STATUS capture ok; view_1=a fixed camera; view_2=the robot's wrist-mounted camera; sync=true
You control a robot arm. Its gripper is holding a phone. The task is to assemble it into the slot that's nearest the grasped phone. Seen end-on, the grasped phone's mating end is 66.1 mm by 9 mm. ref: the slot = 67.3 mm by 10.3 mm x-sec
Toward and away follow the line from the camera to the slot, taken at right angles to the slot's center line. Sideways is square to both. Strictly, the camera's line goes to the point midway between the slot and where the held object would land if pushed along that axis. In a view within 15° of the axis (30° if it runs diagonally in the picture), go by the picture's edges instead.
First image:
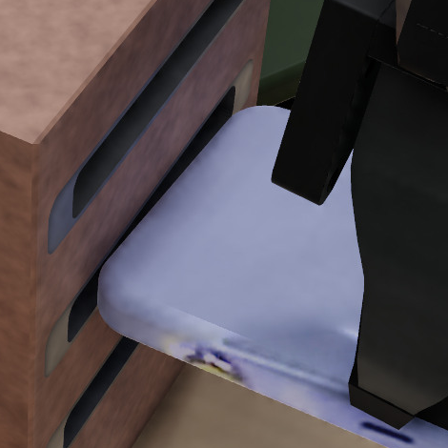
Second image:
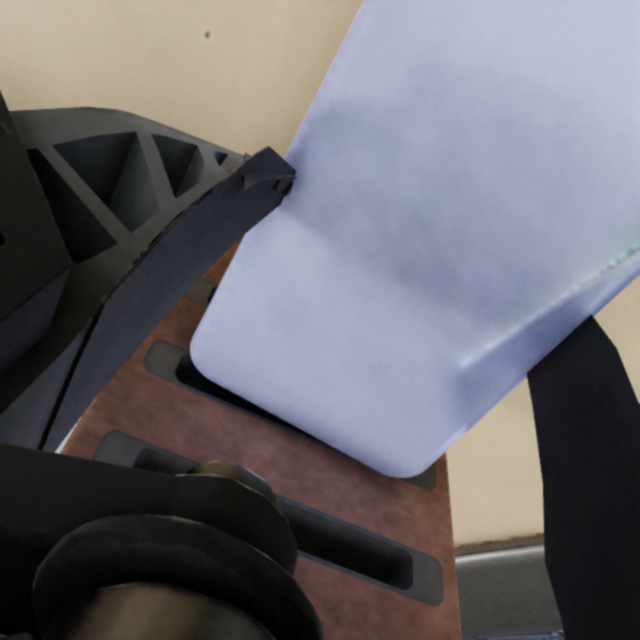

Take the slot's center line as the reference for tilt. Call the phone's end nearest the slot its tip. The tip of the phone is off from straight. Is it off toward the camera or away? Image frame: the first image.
away
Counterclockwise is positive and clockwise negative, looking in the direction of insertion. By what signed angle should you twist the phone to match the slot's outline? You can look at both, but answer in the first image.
+6°
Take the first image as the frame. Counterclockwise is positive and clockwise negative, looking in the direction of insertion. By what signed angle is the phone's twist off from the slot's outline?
-6°
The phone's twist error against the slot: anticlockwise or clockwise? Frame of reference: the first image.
The twist error is clockwise.
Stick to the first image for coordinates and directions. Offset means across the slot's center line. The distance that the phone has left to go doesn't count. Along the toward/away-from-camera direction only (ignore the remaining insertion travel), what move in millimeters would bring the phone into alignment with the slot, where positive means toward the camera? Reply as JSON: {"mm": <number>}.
{"mm": -2}
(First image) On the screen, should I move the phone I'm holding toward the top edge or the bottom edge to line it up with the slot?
bottom
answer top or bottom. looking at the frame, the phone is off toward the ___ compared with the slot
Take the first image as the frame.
top
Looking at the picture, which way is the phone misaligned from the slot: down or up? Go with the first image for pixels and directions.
Up
